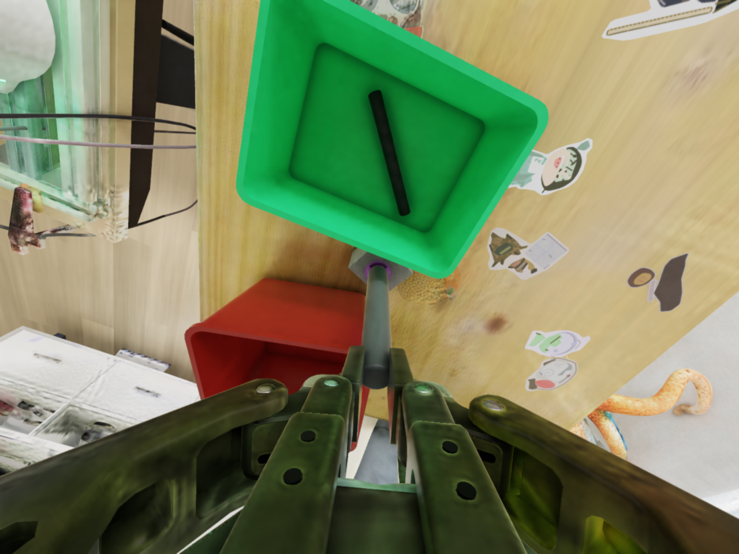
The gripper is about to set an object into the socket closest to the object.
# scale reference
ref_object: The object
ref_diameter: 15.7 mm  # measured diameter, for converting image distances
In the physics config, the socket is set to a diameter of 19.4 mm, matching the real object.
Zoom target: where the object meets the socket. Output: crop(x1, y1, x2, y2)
crop(350, 220, 450, 320)
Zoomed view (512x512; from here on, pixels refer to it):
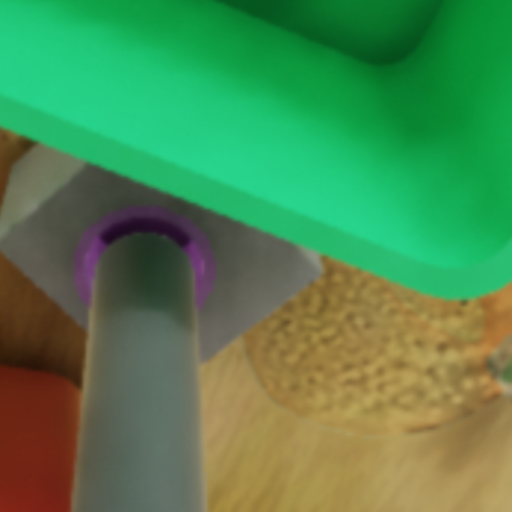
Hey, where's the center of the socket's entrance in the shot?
[143, 270]
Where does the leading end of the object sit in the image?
[144, 273]
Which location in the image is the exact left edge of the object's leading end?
[94, 271]
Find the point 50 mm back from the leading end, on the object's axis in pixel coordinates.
[140, 453]
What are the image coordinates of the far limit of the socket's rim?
[141, 322]
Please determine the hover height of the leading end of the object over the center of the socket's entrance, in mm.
8.2 mm
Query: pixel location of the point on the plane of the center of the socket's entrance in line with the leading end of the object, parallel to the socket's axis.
[145, 250]
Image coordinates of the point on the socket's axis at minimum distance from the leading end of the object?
[142, 294]
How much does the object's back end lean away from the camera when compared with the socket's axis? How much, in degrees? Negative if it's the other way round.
-1.3
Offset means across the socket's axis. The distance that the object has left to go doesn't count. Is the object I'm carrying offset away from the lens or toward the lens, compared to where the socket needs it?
It's offset toward the lens.
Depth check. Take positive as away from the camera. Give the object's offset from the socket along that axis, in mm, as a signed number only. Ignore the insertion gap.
-3.8
